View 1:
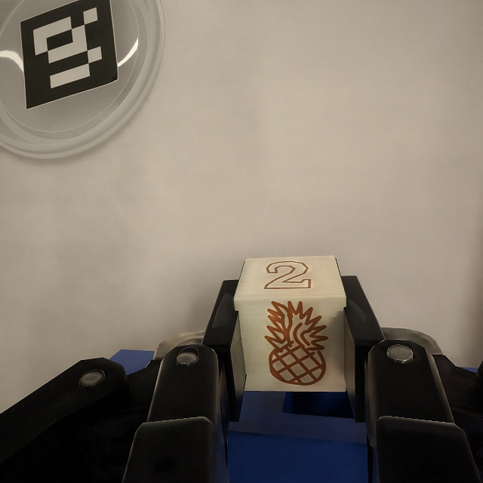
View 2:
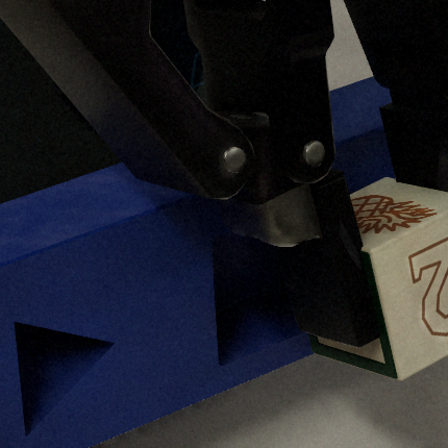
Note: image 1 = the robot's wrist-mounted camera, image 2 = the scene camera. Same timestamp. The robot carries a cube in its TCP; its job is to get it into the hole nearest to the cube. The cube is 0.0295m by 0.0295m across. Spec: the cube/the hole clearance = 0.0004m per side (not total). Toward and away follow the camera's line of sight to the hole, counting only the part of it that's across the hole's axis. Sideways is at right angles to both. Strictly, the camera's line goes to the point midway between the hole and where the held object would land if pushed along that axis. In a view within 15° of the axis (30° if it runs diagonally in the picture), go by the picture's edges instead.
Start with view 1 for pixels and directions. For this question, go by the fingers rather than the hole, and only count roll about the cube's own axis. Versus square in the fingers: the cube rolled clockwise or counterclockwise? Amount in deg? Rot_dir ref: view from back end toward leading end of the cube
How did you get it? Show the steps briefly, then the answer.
Across its leading end, its midline runs from (246, 360) to (341, 360)
Square in the fingers, that would run from (246, 361) to (341, 360)
So it's rolled about 1° clockwise
So: Clockwise, 1°

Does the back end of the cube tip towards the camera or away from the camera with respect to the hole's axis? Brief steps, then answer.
Leading end at (293, 360)
20 mm back along its center line: (290, 303)
If it were straight, that would be at (291, 299)
The difference has a component of 3.5 px towards the camera
At about 0.99 px/mm, that's 3.5 / 0.99 = 3.5 mm
Its back end leans asin(3.5 / 20) = 10° that way, so its leading end points away from the camera
So: Towards

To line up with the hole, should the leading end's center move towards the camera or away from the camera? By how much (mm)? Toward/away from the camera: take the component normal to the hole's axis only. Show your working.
View 1: leading end at (293, 360), hole at (334, 389)
View 2: leading end at (349, 264), hole at (272, 281)
Let g be the gap along the axis, d the offset away from view 1's camera, and s the offset to the right in view 1
s ≈ -12.7 mm
In view 1 it looks 7.8 mm out along the axis: 0.88 g + 0.48 d + 0.02 s = 7.8
In view 2 it looks -10.9 mm across the axis (down is positive): 0.72 d + 0.69 s = -10.9
Solving: g = 10.8 mm, d = -3.0 mm
So: Away, 3.0 mm

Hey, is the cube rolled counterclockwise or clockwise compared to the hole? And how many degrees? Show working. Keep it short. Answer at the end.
Across its leading end, its midline runs from (246, 360) to (341, 360)
Matched to the hole, that would run from (247, 358) to (341, 363)
So it's rolled about 5° counterclockwise
So: Counterclockwise, 5°
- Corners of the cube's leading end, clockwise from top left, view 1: (251, 335), (336, 334), (347, 393), (241, 391)
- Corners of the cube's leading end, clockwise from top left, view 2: (280, 227), (387, 175), (415, 299), (311, 355)
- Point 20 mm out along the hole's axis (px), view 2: (331, 313)
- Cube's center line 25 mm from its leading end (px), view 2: (424, 285)
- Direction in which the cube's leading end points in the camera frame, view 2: [-0.63, -0.15, 0.76]
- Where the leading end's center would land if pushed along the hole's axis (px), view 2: (317, 248)
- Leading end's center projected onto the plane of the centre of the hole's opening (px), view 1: (294, 392)

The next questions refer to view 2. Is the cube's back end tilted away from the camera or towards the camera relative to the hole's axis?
Towards
